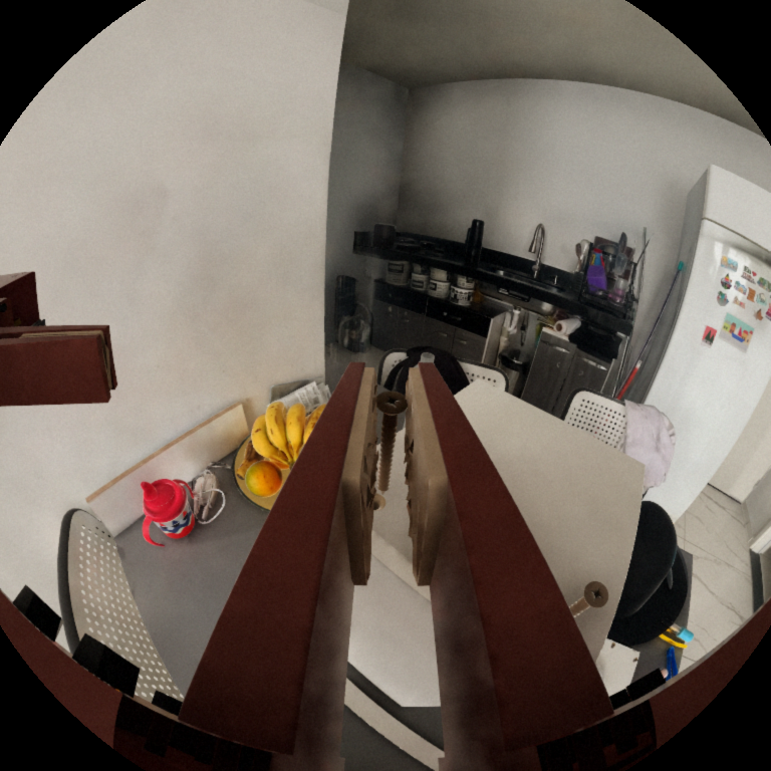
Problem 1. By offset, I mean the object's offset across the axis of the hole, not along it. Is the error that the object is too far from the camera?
No
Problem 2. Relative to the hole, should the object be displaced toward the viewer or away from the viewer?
Away from the viewer
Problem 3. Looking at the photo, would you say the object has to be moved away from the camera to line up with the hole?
Yes
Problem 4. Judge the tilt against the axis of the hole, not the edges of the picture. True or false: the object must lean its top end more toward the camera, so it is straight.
False
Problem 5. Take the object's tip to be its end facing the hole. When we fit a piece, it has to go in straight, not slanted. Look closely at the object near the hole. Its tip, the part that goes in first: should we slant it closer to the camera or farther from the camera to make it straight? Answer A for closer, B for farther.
A
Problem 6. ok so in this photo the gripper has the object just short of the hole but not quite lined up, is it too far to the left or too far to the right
too far to the right
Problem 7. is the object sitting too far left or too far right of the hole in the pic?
too far right
